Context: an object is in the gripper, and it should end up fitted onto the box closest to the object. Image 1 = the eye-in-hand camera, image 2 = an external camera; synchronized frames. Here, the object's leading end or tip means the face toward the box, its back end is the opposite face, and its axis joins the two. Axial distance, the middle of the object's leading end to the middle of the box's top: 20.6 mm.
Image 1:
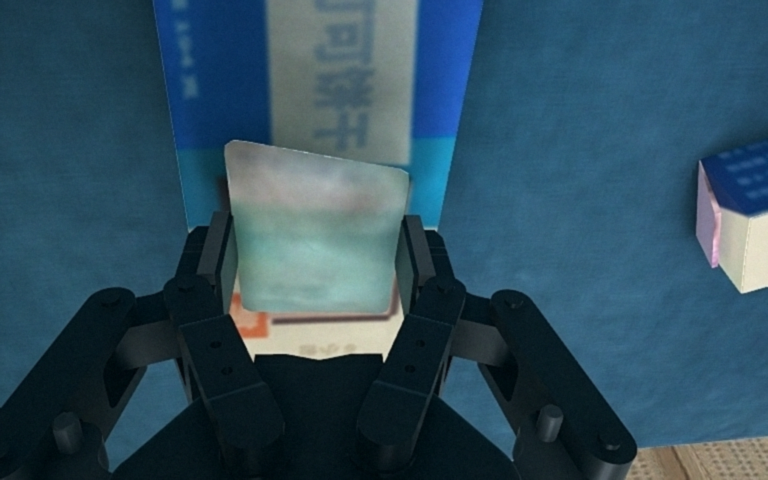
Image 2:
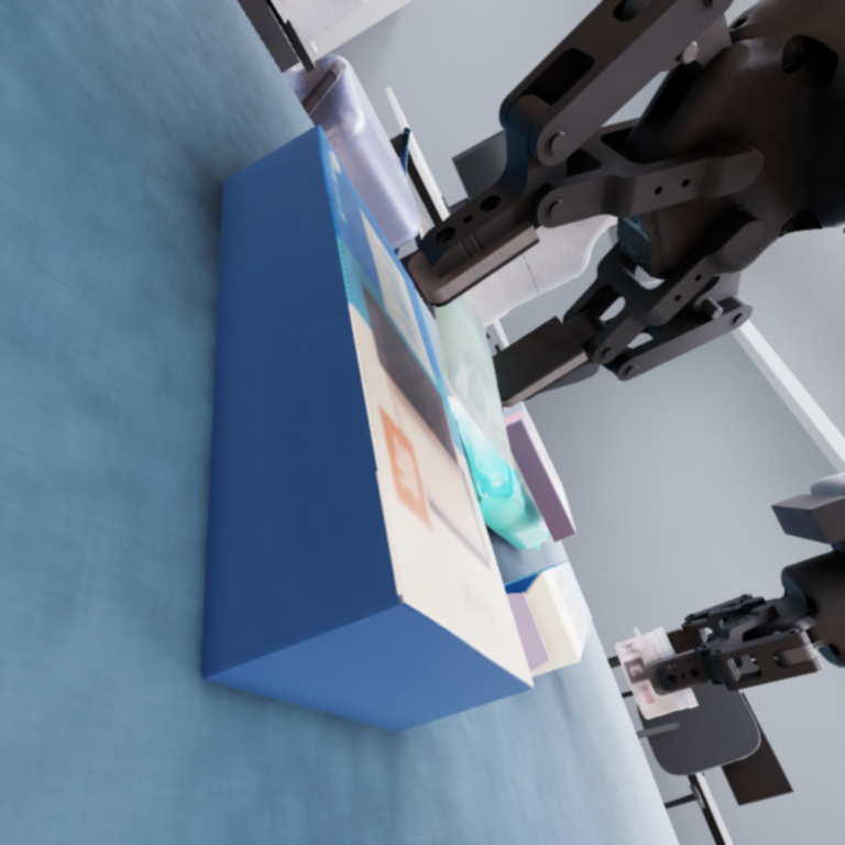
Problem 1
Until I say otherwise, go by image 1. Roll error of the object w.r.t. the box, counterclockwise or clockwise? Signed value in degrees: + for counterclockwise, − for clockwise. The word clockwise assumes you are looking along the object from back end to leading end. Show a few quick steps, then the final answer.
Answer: Across its leading end, its midline runs from [234, 235] to [400, 240]
Matched to the box, that would run from [234, 235] to [400, 240]
So it's rolled about 0°
Answer: 0
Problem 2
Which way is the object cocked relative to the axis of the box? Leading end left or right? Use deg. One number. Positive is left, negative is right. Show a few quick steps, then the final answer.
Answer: Leading end at [318, 238]
10 mm back along its center line: [318, 260]
If it were straight, that would be at [320, 258]
The difference has a component of 2.1 px left
At about 3.04 px/mm, that's 2.1 / 3.04 = 0.7 mm
Its back end leans asin(0.7 / 10) = 4° that way, so its leading end points right
Answer: -4
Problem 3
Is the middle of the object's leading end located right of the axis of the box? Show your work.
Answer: Leading end at [318, 238], box at [318, 198]
Gap along the axis ≈ 20.6 mm
Pushed straight on, it lands at [316, 200]
Its miss has a component of 2.1 px left
Scale that way ≈ 2.75 px/mm
Offset = 2.1 / 2.75 = 0.8 mm
Answer: no
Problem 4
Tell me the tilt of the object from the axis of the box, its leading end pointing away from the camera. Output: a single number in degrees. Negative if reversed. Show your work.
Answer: If it were straight, the object would be seen about 42° from end-on
It's seen about 48° from end-on
Its back end leans 48 - 42 = 6° away from the camera, so its leading end points towards the camera
Answer: -6
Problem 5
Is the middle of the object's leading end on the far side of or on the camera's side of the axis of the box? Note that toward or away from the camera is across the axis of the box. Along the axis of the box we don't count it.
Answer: far side
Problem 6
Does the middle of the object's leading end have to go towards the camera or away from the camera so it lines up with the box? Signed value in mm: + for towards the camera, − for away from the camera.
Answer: 0.7
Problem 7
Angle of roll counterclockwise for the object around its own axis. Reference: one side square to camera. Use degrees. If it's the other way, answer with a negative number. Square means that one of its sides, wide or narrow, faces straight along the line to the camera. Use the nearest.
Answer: -1
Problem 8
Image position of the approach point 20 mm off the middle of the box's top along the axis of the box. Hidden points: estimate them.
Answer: [320, 235]
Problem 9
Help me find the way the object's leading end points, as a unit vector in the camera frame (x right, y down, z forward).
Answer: [-0.06, -0.75, 0.66]
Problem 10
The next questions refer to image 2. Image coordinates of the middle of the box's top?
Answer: [412, 364]
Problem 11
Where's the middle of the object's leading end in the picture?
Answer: [463, 340]
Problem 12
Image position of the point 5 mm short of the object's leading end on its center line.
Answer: [476, 335]
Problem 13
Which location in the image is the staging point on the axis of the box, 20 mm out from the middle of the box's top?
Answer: [462, 341]
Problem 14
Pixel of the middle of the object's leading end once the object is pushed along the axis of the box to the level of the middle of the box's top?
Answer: [412, 364]
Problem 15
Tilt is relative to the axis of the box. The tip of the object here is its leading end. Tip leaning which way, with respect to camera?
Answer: Away from the camera.
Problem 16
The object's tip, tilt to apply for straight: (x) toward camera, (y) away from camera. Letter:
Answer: x
